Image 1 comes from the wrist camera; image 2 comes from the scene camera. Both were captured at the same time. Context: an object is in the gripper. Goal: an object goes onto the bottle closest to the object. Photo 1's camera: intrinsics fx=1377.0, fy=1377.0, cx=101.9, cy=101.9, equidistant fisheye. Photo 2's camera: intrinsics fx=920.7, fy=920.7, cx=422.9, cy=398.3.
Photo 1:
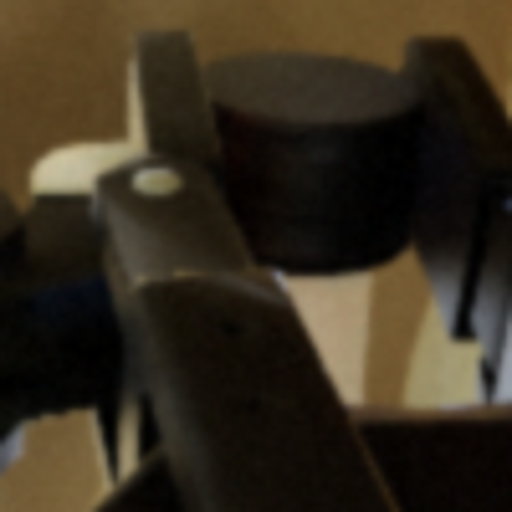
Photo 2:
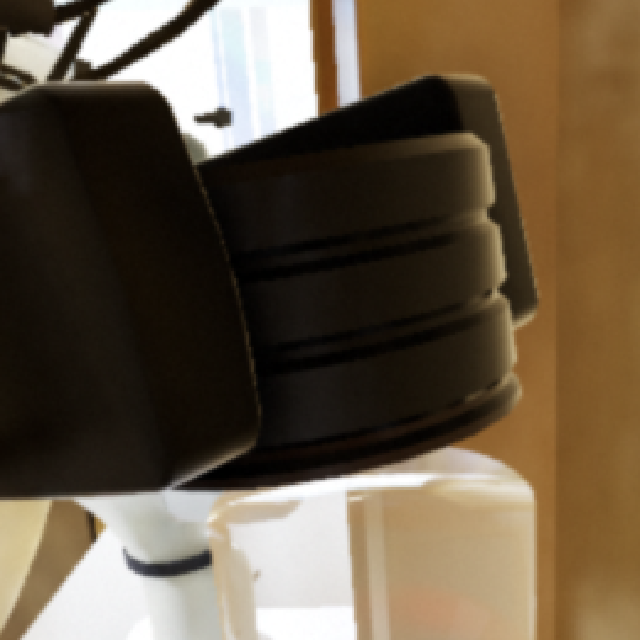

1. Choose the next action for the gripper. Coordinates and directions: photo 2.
Swing the object's back end 6° right and 5° to the near side, pivoting on its leading end. Move the object 3.2 mm right. Then slide it straight on.
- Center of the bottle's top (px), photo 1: (275, 271)
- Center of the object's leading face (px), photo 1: (294, 227)
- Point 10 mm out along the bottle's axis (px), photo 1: (279, 196)
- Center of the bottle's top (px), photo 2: (372, 501)
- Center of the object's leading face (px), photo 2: (324, 421)
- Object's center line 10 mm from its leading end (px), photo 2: (299, 289)
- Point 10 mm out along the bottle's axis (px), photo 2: (364, 378)
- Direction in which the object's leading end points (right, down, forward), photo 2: [0.15, 0.96, 0.24]
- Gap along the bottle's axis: 6.7 mm
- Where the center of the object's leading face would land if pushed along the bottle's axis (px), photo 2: (330, 502)
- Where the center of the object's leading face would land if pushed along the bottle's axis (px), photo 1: (291, 277)

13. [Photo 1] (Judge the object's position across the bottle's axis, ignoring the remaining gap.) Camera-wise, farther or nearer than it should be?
Nearer

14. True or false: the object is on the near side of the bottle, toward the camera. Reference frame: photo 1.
True

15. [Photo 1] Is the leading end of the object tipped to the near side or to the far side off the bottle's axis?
Far side
